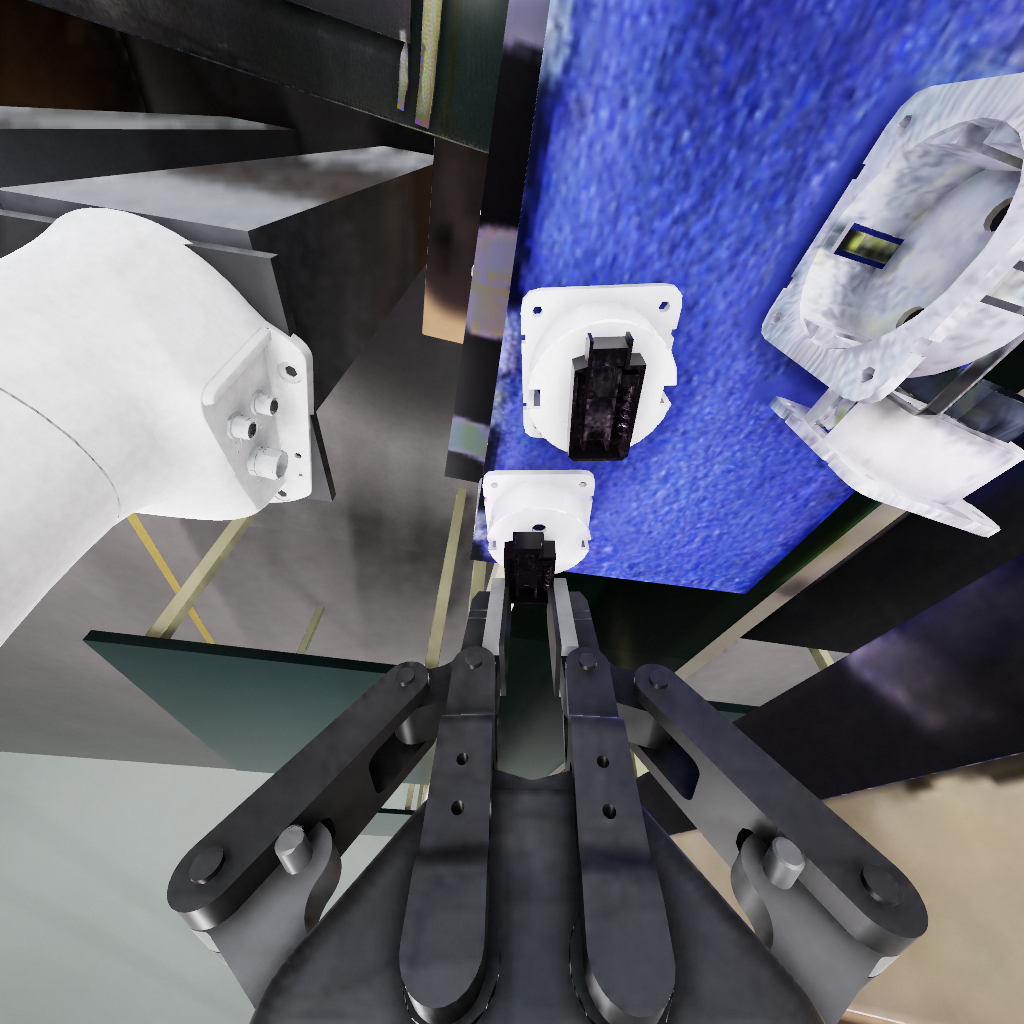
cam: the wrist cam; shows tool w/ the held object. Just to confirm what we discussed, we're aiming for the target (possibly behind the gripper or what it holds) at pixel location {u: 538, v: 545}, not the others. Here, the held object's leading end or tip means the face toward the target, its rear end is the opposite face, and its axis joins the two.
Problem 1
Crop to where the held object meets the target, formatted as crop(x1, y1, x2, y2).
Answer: crop(410, 440, 630, 660)
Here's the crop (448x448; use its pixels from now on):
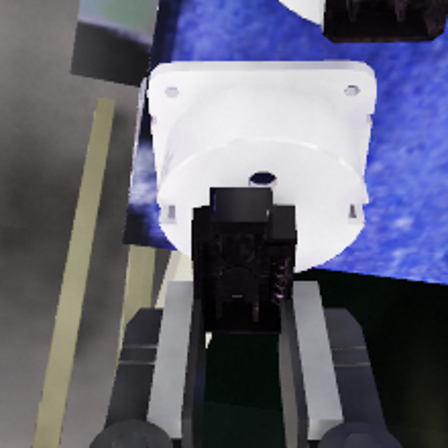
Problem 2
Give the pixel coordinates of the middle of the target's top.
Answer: (261, 214)
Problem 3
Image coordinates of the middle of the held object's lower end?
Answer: (242, 248)
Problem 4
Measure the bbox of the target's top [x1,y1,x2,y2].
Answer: [158, 138, 368, 277]
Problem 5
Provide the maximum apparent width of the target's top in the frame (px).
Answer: 210
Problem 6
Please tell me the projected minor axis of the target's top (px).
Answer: 138
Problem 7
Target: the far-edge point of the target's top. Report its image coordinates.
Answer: (262, 278)
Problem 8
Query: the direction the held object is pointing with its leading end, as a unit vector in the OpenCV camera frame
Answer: [0.03, -0.71, 0.71]
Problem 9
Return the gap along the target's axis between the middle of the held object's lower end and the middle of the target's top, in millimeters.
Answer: 12.2
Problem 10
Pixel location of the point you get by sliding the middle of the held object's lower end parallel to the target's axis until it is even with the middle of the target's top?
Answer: (242, 198)
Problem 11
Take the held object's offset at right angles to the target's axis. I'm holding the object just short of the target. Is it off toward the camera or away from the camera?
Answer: It's off toward the camera.
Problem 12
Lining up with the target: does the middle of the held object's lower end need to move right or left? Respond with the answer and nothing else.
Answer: right
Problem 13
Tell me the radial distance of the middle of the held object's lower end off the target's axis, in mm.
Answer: 6.1
